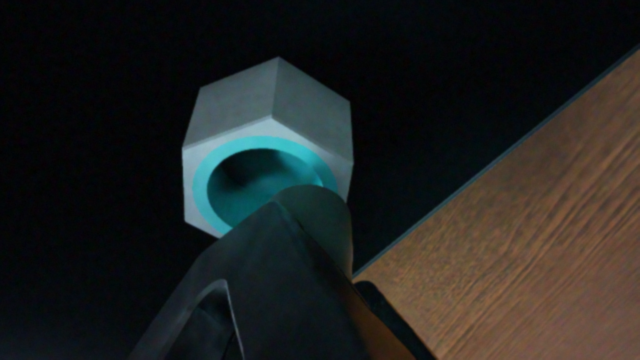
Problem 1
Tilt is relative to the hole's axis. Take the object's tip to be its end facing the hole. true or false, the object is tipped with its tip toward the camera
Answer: false
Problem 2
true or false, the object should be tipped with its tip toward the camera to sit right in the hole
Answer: true
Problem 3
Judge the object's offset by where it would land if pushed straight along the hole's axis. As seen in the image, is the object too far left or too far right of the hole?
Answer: Too far right
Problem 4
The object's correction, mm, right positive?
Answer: -6.9 mm
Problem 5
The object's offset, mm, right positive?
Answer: 6.9 mm
